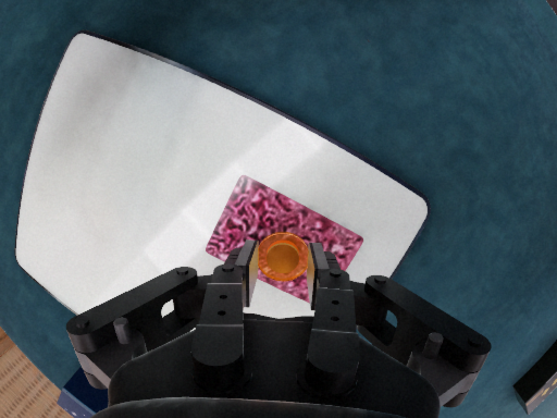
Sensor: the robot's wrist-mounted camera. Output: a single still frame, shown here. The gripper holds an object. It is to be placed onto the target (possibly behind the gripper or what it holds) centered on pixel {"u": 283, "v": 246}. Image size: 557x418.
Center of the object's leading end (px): (283, 255)
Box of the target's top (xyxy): [203, 172, 365, 308]
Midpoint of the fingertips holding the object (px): (282, 262)
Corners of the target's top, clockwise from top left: (241, 172), (365, 238), (320, 308), (203, 251)
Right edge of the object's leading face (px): (308, 255)
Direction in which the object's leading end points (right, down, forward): [0.04, -0.28, 0.96]
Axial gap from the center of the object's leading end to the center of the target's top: 17.2 mm
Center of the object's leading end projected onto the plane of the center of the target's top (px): (283, 245)
